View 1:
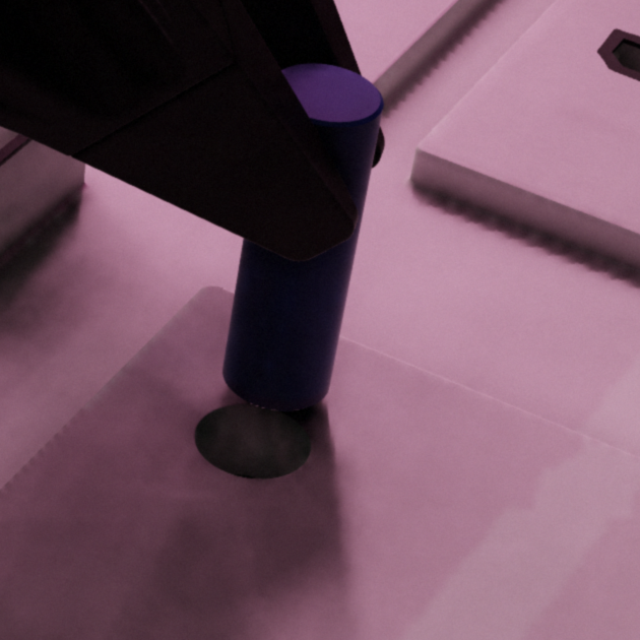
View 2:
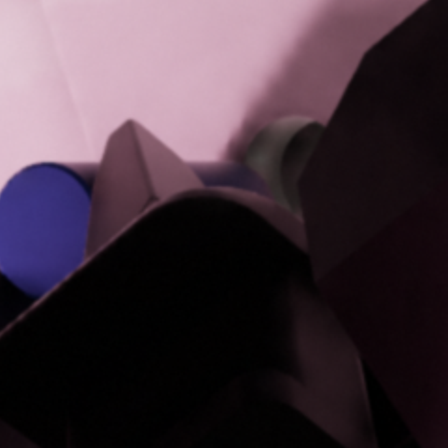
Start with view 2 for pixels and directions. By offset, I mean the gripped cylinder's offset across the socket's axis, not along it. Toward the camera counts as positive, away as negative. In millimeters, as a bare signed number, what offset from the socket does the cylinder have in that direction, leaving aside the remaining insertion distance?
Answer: -9.5
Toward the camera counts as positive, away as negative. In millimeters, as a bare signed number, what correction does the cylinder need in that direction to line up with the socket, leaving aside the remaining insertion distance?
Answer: 9.5
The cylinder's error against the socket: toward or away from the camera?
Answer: Away
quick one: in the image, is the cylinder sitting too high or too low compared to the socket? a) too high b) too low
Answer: b
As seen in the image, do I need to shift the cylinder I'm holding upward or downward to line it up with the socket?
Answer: upward
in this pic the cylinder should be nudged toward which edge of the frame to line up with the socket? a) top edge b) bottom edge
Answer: a
